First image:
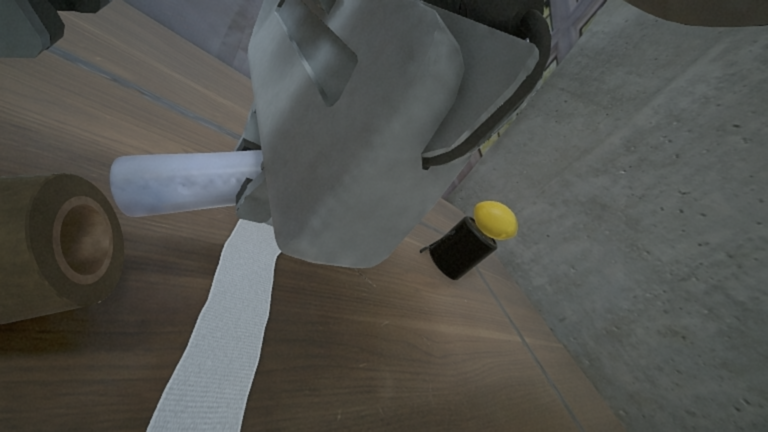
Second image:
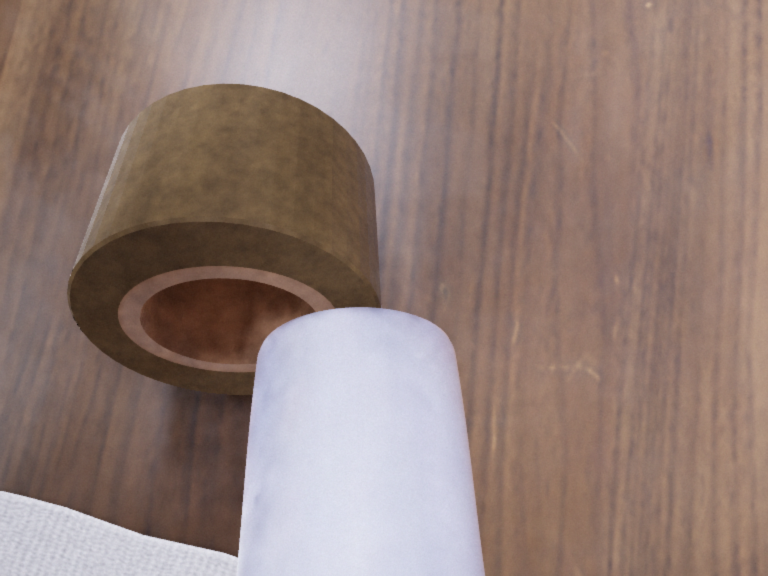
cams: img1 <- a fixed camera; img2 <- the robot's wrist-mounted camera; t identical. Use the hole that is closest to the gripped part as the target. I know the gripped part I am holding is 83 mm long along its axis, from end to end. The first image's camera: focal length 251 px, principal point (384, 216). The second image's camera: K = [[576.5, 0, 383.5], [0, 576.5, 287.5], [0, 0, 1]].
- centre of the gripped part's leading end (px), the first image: (126, 186)
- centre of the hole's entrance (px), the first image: (87, 239)
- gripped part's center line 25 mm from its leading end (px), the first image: (184, 182)
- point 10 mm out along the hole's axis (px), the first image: (115, 235)
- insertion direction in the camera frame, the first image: [-0.90, 0.15, -0.40]
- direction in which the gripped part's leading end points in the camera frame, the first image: [-0.91, 0.15, -0.39]
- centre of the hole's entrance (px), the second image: (232, 325)
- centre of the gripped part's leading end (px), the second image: (357, 353)
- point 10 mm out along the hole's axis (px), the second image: (226, 368)
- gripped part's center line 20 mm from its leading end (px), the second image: (359, 460)
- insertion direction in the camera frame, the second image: [-0.05, -0.79, 0.61]
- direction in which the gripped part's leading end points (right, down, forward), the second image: [-0.05, -0.78, 0.62]
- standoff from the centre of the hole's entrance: 13.2 mm
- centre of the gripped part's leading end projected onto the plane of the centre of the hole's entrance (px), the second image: (355, 295)
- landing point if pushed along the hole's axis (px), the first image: (92, 189)
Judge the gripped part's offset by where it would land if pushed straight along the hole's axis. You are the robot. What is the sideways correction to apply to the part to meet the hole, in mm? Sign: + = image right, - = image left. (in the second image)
-24.0 mm
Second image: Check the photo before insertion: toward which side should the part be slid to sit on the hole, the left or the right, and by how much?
The left, 24.0 mm
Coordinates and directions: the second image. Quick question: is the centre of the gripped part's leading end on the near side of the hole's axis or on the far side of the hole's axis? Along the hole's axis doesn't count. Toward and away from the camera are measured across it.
near side
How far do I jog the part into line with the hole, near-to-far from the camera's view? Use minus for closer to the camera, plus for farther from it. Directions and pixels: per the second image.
+12.5 mm
